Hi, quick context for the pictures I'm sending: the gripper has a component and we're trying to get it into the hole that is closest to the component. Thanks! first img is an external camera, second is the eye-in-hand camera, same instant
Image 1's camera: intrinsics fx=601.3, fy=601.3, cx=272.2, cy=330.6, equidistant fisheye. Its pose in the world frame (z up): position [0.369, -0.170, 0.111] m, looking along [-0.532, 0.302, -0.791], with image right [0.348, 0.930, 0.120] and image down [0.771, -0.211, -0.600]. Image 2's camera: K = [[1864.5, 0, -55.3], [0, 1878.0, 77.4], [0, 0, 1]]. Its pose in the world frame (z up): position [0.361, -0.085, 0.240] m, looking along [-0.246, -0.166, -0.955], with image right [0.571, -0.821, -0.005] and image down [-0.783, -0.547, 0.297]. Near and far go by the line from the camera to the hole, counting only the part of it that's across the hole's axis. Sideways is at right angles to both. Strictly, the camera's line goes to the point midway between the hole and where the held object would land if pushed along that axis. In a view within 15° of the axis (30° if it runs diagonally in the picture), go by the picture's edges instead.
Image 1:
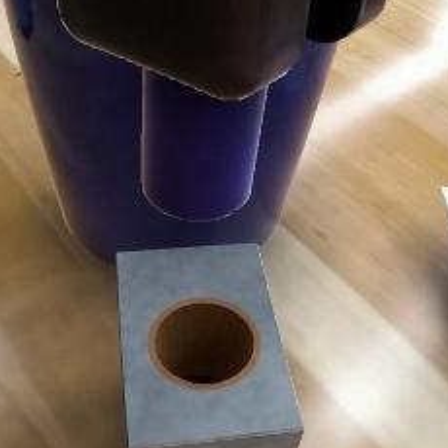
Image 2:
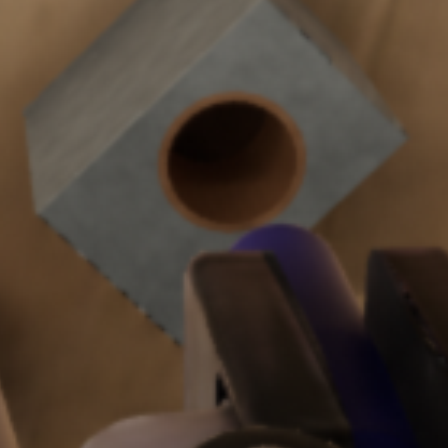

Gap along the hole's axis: 29 mm
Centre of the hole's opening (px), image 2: (232, 162)
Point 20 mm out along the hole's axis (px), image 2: (259, 228)
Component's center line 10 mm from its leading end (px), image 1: (202, 113)
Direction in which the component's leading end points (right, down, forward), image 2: [0.02, -0.28, 0.96]
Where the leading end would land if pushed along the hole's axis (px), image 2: (236, 179)
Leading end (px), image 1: (196, 187)
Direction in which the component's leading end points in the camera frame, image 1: [-0.15, 0.60, 0.78]
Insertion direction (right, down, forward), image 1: [-0.12, 0.60, 0.79]
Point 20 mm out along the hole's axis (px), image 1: (209, 245)
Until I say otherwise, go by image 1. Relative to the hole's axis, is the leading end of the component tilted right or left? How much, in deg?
Left, 1°
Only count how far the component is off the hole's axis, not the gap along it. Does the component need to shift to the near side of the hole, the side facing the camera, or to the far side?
near
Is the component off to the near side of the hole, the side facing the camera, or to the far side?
far
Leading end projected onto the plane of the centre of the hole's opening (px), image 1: (191, 337)
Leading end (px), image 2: (277, 279)
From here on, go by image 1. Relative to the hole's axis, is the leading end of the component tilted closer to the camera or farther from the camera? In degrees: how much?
0°
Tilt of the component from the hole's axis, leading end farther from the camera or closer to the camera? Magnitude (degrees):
0°
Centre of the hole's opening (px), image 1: (204, 341)
